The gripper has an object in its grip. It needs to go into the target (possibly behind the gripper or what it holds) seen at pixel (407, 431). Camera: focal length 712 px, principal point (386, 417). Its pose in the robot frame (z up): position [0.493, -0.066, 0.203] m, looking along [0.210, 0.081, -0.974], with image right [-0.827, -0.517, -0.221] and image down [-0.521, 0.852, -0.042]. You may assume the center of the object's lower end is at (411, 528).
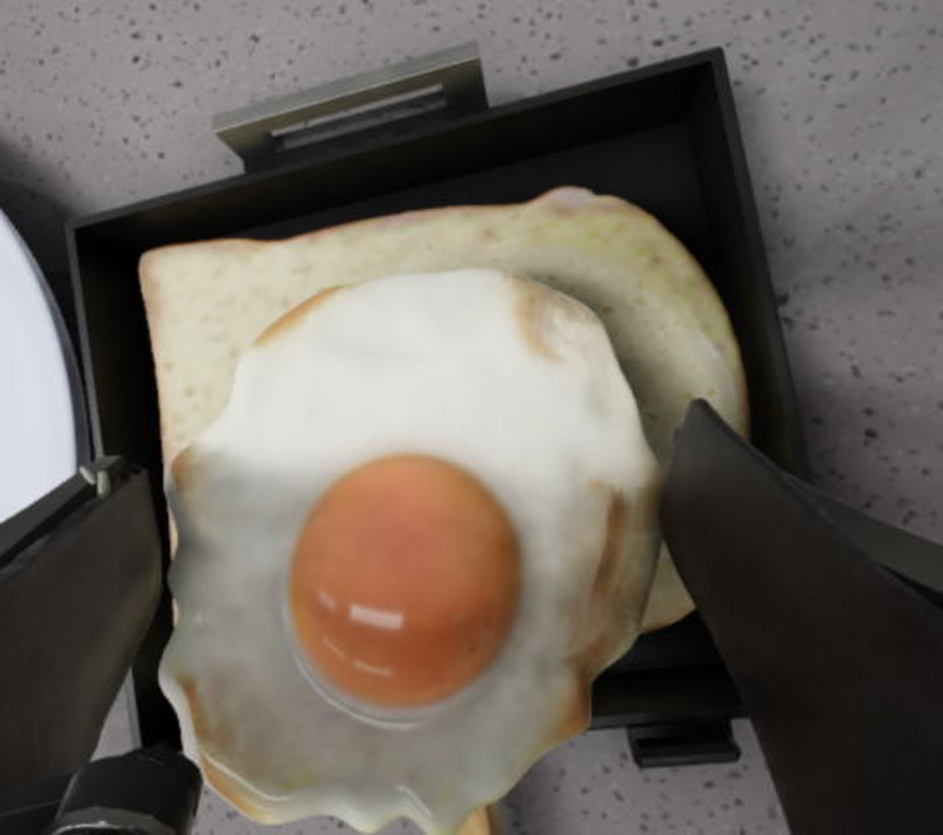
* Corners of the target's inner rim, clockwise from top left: (72, 227), (712, 58), (845, 698), (141, 756)
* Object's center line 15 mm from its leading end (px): (404, 517)
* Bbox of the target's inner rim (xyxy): [72, 58, 845, 756]
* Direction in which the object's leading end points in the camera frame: [0.11, 0.26, 0.96]
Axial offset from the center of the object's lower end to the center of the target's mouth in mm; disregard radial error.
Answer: Unclear from nearly end-on: roughly 14 to 31 mm. A look from the side would help.
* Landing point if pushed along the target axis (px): (435, 514)
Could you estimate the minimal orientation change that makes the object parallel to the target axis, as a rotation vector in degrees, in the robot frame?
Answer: [-14, -1, 0]
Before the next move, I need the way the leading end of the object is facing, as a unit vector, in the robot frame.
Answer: [-0.02, 0.24, -0.97]
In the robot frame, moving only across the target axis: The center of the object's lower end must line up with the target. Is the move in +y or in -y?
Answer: -y
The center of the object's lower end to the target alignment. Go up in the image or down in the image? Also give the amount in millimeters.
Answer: Up, 18.2 mm
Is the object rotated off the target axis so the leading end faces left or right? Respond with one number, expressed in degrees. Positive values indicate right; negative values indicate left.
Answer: -6
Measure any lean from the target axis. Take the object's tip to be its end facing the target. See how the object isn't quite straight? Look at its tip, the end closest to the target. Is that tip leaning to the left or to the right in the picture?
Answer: Left
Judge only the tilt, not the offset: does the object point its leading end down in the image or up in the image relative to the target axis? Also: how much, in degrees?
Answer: Down, 13°
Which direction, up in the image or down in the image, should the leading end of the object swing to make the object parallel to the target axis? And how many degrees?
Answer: Up, 13°
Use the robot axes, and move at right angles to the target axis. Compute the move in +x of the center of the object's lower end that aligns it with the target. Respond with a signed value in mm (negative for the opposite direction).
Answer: 14.9
